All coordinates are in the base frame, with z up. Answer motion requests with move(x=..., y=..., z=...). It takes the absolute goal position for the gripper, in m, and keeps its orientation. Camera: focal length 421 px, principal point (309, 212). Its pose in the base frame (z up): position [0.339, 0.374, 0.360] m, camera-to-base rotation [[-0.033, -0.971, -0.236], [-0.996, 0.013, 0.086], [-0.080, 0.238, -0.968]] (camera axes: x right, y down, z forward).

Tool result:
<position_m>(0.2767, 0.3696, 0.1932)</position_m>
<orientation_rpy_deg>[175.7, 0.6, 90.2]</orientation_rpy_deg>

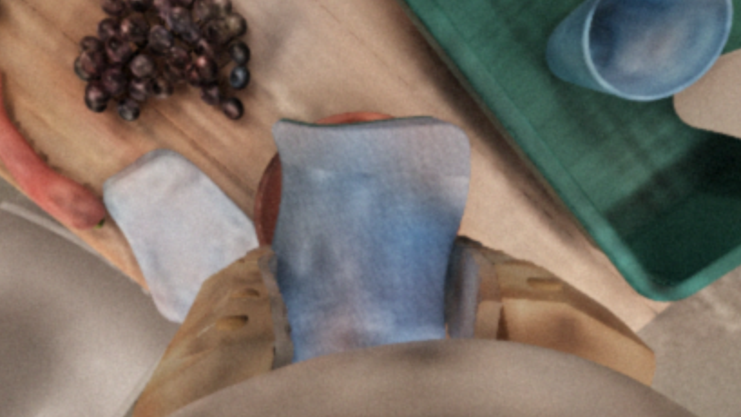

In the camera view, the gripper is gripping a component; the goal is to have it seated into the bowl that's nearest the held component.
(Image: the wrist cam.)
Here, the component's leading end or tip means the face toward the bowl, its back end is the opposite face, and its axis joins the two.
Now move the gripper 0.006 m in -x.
move(x=0.2707, y=0.3696, z=0.1932)
